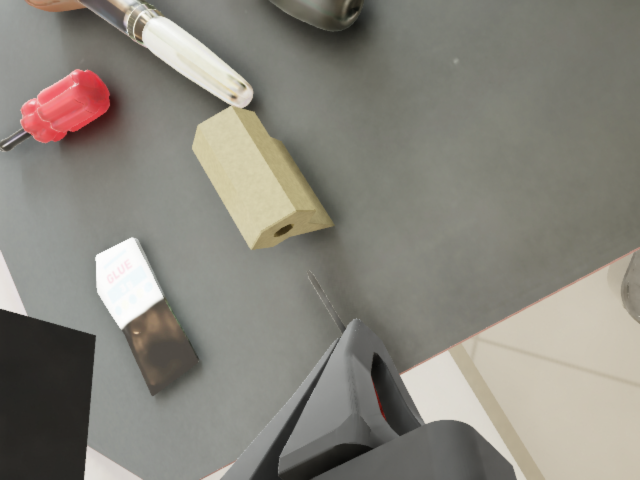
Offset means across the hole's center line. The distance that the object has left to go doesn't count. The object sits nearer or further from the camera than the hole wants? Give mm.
Further, 8.9 mm.

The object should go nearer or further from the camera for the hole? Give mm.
Nearer, 8.9 mm.
